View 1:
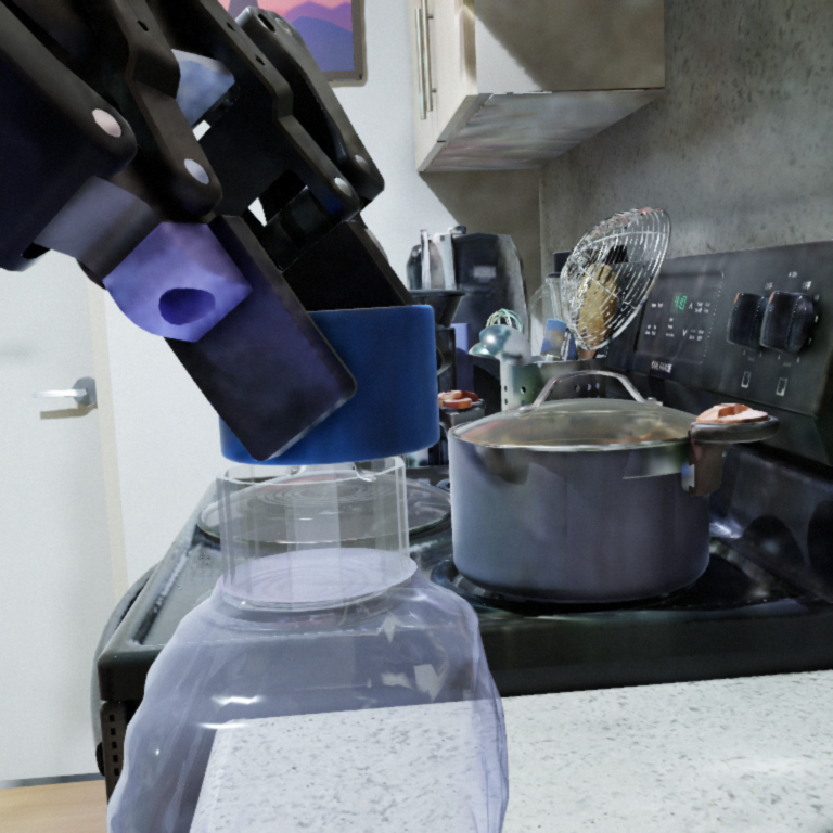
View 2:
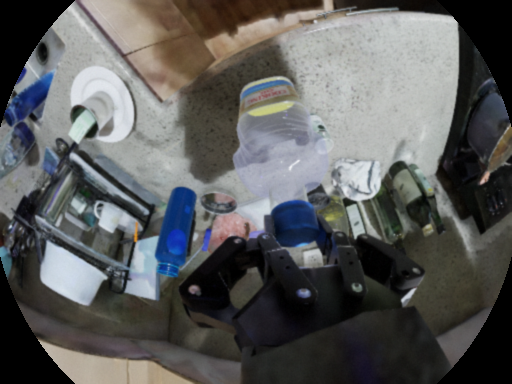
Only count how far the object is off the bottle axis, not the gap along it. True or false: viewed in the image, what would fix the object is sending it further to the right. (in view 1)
False
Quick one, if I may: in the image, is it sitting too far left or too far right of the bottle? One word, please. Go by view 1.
right
